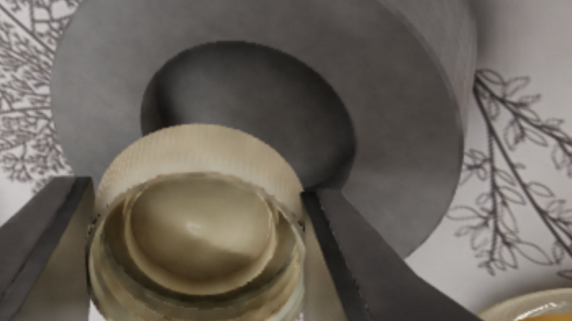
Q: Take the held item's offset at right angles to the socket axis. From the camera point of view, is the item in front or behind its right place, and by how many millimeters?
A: Behind, 6 mm

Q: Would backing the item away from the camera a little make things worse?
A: Yes

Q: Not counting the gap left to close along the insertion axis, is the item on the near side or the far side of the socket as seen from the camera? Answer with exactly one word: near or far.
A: far

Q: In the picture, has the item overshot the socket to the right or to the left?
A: It has overshot to the left.

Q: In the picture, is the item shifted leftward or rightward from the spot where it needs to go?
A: It's shifted leftward.

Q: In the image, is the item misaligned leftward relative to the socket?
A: Yes

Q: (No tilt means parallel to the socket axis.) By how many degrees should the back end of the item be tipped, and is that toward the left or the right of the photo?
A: 11°, toward the left.

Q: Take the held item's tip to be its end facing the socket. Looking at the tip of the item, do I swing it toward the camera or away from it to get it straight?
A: Toward

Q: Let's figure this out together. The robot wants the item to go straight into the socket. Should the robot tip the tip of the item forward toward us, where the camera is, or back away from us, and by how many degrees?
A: Forward toward us, 11 degrees.
